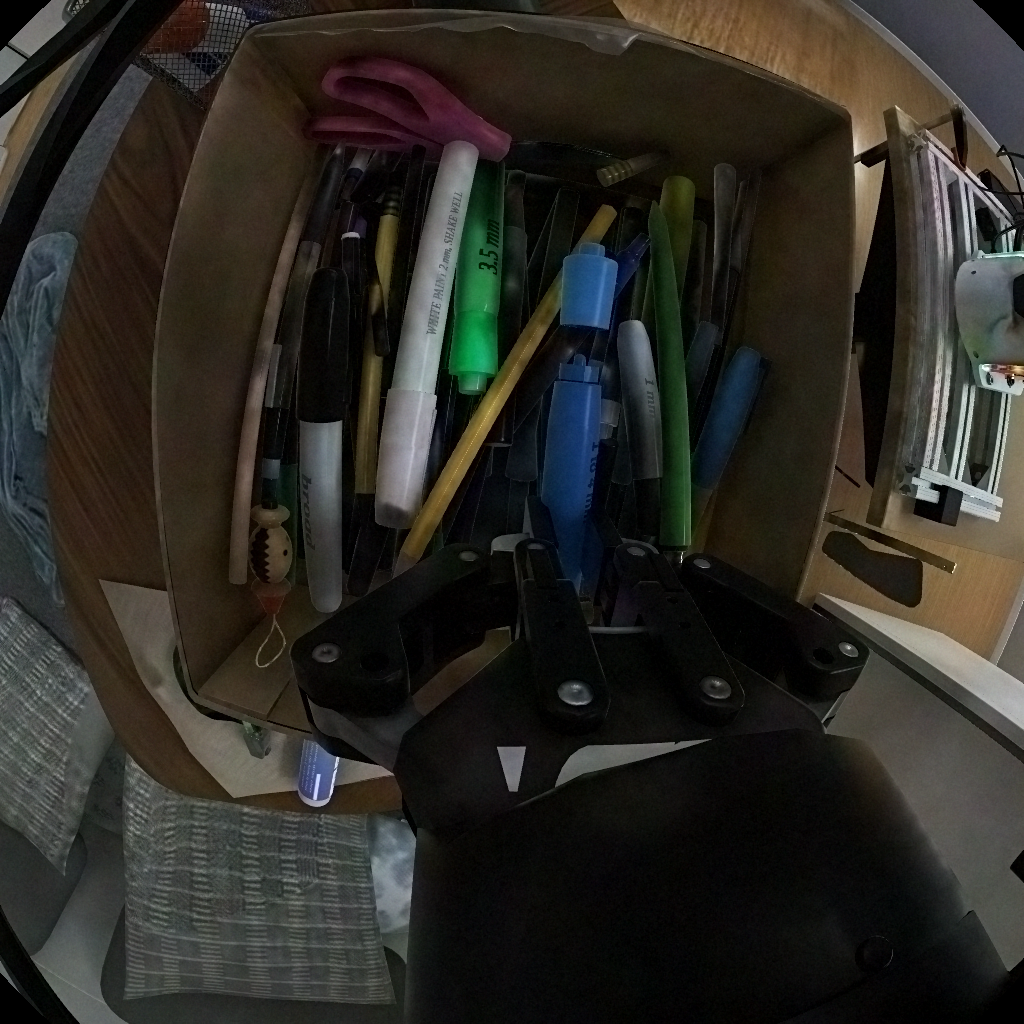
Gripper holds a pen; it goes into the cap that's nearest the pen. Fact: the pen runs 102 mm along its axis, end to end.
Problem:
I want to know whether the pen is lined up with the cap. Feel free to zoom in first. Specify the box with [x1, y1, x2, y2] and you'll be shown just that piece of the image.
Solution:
[470, 280, 670, 480]
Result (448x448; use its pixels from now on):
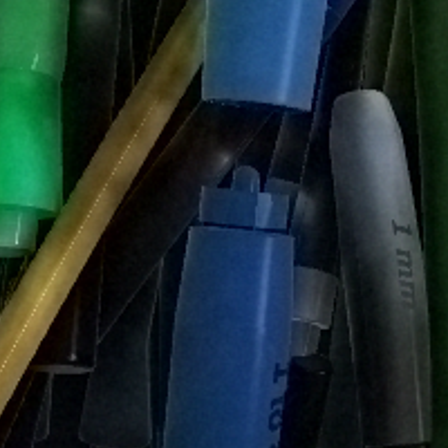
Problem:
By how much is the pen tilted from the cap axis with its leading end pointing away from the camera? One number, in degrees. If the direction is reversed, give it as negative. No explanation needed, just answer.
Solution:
1
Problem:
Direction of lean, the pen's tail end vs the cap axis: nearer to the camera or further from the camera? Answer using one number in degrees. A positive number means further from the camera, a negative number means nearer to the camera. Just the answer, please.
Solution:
-1
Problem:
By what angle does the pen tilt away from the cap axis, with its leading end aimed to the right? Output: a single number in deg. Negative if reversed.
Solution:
-1
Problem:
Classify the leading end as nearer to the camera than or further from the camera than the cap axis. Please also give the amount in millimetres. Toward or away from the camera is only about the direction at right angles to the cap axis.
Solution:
Hard to tell from this view: somewhere between 4.0 mm nearer and 17.0 mm further. I'd look again from closer, or from another side.
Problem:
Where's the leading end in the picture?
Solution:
(247, 165)
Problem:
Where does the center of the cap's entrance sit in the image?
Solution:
(255, 105)
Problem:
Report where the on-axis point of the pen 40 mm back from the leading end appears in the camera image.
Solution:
(223, 429)
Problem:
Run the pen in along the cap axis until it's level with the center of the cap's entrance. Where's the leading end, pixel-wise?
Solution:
(254, 105)
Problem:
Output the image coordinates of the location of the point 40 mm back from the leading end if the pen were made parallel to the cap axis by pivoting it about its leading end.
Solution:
(217, 428)
